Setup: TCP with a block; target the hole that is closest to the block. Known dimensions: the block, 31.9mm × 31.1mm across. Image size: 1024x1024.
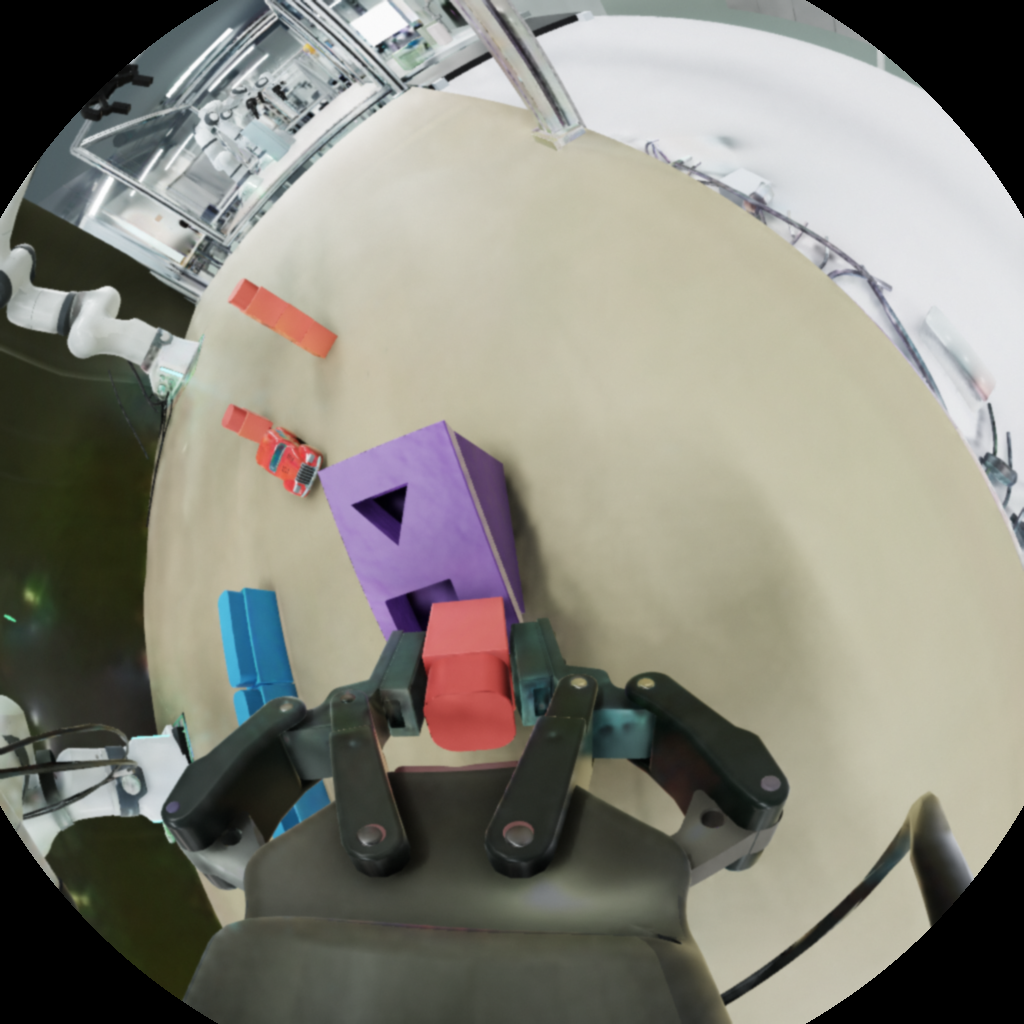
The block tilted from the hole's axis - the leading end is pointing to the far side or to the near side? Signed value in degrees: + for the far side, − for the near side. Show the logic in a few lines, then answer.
Leading end at (471, 630)
50 mm back along its center line: (470, 706)
If it were straight, that would be at (467, 685)
The difference has a component of 21.5 px to the far side
At about 2.41 px/mm, that's 21.5 / 2.41 = 8.9 mm
Its rear end leans asin(8.9 / 50) = 10° that way, so its leading end points to the near side
Answer: -10
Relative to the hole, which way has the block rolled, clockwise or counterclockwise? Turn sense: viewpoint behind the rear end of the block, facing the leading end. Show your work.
Across its leading end, its midline runs from (437, 633) to (506, 626)
Matched to the hole, that would run from (440, 639) to (504, 619)
So it's rolled about 14° clockwise
Answer: Clockwise
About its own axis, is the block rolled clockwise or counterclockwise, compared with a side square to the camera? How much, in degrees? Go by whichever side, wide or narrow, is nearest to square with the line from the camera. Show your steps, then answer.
Across its leading end, its midline runs from (437, 633) to (506, 626)
Square to the camera, that would run from (437, 628) to (506, 630)
So it's rolled about 9° counterclockwise
Answer: Counterclockwise, 9°
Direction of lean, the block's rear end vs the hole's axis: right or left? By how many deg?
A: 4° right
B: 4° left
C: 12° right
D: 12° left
A
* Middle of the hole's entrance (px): (430, 622)
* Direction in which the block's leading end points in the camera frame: [-0.08, -0.29, 0.95]
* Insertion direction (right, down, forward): [-0.06, -0.10, 0.99]
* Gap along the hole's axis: 3.4 mm
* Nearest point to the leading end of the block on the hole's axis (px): (429, 625)
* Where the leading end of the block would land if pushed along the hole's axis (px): (472, 627)
